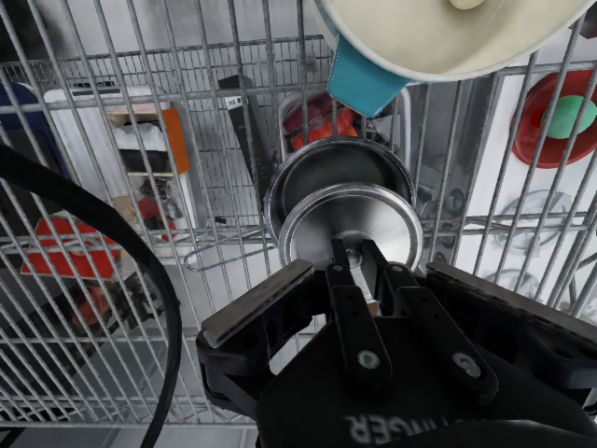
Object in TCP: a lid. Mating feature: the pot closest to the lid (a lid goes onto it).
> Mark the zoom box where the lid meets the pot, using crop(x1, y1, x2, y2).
crop(200, 50, 500, 350)
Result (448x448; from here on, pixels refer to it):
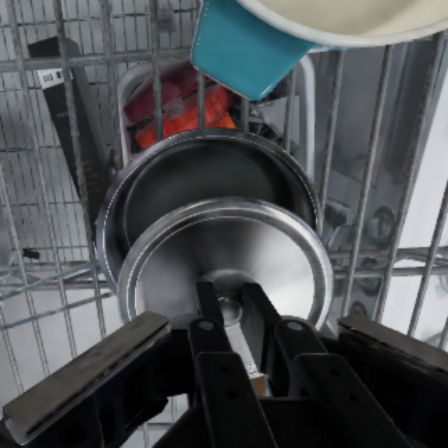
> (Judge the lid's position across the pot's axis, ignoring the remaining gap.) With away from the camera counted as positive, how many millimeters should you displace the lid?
-27.4 mm
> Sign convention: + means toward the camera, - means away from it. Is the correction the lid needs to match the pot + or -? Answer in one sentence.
The correction is +.
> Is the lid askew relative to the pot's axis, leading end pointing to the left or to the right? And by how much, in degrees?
right, 0.7°
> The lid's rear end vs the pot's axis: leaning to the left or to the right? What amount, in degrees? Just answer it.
left, 0.7°
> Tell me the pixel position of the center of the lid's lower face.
(223, 299)
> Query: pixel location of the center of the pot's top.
(208, 245)
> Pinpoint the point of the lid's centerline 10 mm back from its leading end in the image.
(226, 311)
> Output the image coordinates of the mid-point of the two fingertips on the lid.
(225, 303)
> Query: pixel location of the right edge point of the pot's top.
(324, 212)
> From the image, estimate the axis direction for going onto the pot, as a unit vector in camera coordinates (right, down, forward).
[0.04, -0.42, 0.91]
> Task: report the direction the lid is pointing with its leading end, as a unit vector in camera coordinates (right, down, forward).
[0.05, -0.43, 0.90]
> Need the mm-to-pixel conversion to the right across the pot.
2.3
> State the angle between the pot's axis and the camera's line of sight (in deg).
23.5°
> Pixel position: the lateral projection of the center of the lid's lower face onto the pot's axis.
(209, 247)
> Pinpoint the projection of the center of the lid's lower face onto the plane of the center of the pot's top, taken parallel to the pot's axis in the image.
(222, 297)
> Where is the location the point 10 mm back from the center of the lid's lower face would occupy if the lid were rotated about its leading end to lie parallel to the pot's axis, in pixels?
(226, 311)
